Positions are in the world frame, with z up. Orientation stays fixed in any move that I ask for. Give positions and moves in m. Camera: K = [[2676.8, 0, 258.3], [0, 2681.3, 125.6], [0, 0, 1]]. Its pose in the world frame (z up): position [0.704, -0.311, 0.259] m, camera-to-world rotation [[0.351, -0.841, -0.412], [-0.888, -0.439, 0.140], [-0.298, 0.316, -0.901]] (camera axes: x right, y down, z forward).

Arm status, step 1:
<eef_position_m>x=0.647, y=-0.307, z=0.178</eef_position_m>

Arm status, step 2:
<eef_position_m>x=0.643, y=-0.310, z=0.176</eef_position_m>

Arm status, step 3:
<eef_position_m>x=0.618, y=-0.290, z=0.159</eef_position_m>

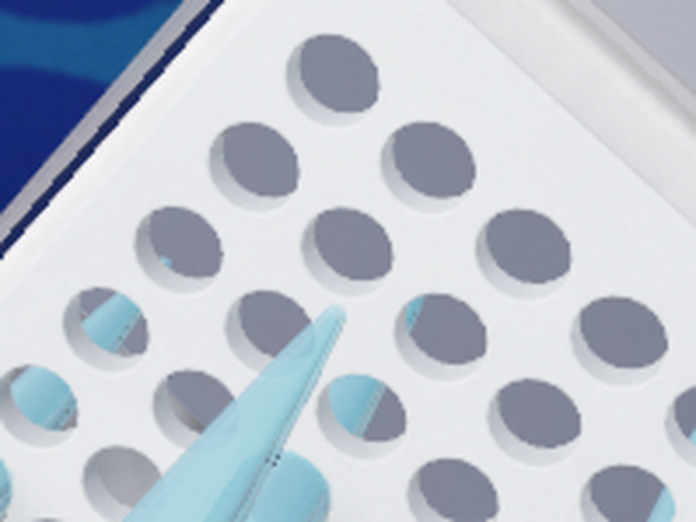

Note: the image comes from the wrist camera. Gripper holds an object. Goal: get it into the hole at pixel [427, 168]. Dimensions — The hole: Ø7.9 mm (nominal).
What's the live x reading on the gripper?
0.618 m
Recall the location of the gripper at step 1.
x=0.647, y=-0.307, z=0.178
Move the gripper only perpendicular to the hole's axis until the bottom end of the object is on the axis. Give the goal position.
x=0.614, y=-0.288, z=0.159
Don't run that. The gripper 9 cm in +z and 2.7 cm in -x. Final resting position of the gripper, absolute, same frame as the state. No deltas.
x=0.591, y=-0.290, z=0.249
